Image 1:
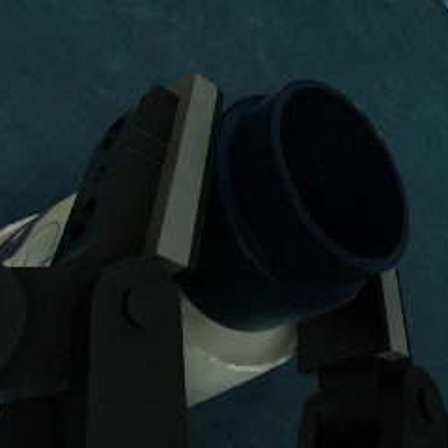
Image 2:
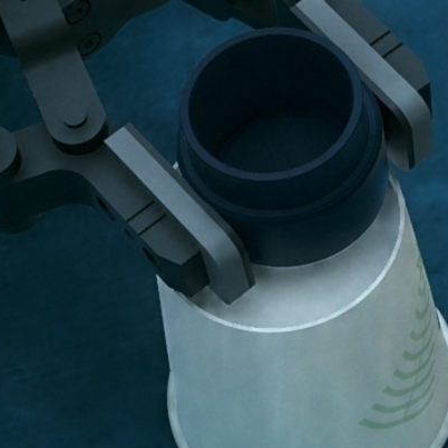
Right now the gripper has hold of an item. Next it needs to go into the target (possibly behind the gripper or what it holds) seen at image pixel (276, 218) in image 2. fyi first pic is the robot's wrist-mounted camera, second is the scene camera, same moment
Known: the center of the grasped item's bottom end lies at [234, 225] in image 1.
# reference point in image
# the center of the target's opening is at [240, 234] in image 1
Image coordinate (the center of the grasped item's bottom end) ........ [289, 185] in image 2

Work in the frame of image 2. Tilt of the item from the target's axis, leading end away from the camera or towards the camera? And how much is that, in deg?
Towards, 1°
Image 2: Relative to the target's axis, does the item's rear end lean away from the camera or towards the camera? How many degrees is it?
Away, 1°
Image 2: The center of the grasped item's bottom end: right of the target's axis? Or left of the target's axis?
Right
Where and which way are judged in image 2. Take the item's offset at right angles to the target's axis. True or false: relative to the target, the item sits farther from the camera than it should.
True
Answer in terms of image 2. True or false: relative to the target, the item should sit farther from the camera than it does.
False
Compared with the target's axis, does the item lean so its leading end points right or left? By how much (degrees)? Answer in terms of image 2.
Right, 1°
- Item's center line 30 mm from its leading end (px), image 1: [342, 169]
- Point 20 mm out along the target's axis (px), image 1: [303, 200]
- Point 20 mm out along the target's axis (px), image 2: [266, 168]
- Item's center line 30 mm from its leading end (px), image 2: [271, 104]
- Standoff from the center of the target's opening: 5 mm
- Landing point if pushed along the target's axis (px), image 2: [291, 197]
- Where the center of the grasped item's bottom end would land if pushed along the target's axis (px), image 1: [219, 233]
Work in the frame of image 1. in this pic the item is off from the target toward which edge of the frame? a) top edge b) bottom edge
a
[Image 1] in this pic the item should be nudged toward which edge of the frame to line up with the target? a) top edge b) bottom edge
b
